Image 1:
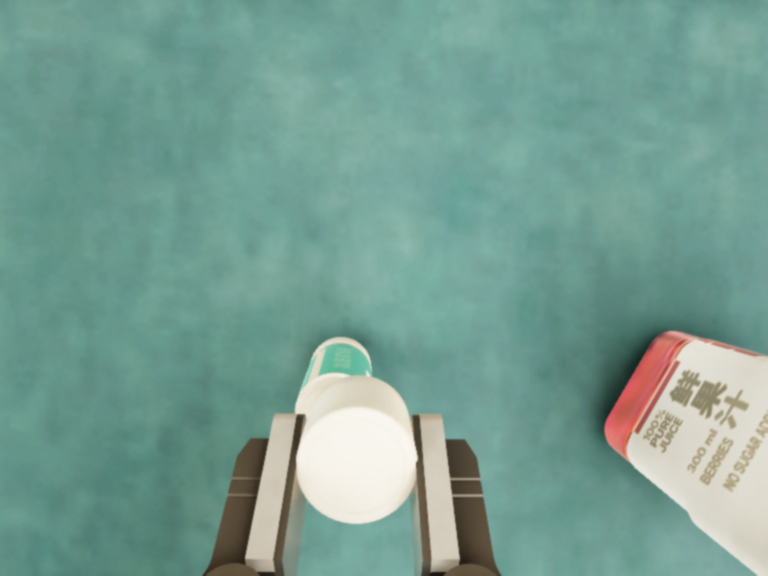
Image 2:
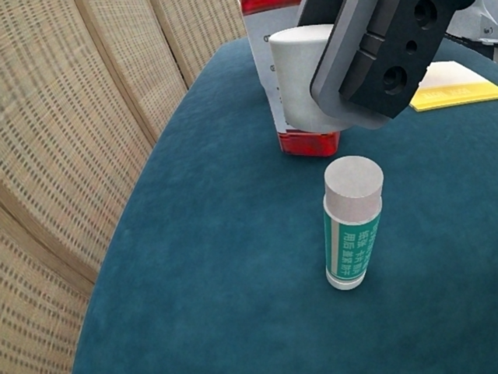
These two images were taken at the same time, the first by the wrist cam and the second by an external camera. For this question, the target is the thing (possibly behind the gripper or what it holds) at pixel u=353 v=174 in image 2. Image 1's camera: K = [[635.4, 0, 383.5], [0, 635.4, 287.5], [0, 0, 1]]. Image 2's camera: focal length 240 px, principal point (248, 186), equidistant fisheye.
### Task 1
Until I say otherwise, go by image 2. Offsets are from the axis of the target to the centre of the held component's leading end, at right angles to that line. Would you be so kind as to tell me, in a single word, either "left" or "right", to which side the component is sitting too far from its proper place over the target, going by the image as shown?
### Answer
left
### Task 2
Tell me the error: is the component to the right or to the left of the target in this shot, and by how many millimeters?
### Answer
To the left, 9 millimeters
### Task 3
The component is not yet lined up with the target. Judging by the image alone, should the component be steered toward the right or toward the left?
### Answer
Toward the right
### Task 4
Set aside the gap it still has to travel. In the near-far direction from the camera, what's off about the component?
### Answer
It's too far from the camera.
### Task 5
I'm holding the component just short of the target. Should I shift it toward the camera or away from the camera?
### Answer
I should shift it toward the camera.
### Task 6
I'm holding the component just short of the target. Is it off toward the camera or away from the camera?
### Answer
It's off away from the camera.
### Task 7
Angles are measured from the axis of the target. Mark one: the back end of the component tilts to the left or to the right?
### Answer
right
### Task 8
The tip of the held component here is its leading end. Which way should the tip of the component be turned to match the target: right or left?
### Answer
Right
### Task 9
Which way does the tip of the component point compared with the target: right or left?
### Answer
Left
